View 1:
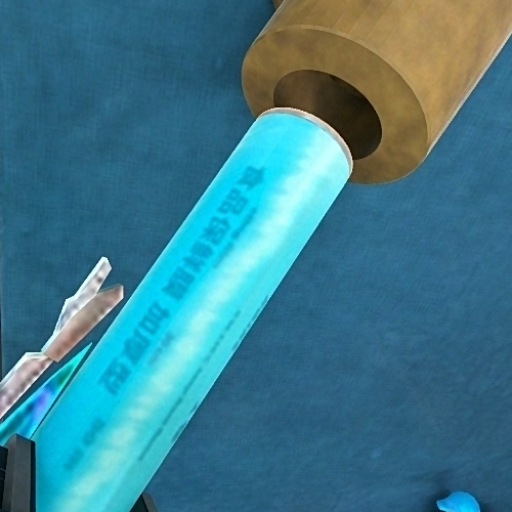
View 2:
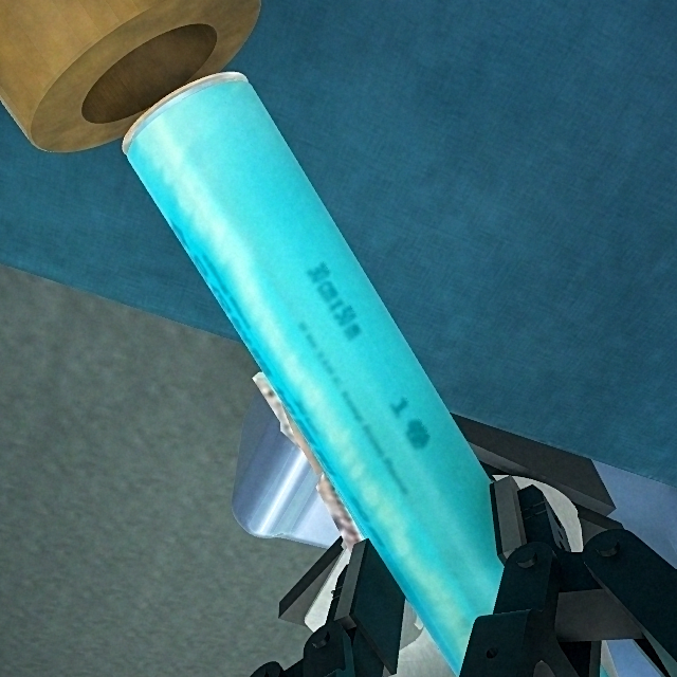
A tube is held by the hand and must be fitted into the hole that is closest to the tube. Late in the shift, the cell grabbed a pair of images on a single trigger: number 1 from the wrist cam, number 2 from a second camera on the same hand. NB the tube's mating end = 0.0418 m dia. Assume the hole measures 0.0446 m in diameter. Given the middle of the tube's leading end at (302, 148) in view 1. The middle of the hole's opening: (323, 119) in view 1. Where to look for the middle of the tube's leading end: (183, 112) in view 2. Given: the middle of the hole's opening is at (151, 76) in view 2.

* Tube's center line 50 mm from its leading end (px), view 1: (230, 252)
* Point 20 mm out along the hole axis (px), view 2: (193, 138)
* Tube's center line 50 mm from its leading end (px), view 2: (275, 260)
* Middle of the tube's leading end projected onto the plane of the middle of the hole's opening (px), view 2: (158, 75)
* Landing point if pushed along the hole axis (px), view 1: (320, 123)
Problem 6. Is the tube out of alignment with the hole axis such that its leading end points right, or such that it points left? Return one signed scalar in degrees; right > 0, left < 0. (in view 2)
2.3
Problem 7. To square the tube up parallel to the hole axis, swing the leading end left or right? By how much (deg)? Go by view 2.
Left, 2.3°
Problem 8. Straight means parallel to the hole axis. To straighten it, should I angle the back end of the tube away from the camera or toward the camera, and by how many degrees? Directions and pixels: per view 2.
Away from the camera, 3.7 degrees
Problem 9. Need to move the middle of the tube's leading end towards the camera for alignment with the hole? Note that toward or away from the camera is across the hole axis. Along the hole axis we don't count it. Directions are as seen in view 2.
Yes
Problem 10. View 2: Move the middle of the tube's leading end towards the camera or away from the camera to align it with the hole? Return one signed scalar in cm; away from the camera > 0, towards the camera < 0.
-0.24
